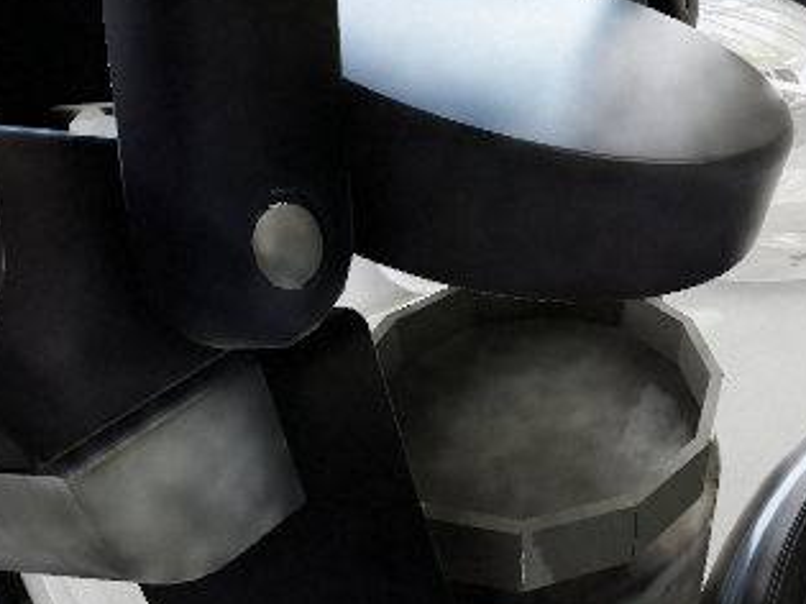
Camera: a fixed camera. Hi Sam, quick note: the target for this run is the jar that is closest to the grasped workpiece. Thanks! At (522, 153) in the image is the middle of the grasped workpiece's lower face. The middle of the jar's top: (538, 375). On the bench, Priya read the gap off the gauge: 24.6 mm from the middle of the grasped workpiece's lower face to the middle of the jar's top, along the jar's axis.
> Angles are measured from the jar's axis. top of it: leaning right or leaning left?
right
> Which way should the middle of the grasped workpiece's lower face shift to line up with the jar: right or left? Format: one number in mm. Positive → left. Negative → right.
-1
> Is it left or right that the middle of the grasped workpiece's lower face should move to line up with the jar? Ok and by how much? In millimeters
1 mm right
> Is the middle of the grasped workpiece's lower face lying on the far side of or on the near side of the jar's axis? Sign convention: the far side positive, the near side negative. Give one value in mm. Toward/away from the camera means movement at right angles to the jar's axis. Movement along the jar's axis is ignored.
2
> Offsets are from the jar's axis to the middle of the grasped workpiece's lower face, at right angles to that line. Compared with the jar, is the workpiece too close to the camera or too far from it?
Too far
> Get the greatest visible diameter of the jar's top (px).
393
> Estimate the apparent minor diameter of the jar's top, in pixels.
258
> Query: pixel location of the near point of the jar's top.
(542, 531)
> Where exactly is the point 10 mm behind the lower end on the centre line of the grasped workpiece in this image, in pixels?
(544, 48)
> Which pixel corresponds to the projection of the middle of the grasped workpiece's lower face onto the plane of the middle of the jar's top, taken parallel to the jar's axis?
(526, 363)
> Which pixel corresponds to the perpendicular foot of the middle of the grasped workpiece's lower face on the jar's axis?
(536, 164)
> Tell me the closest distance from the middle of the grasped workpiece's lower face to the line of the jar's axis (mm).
2
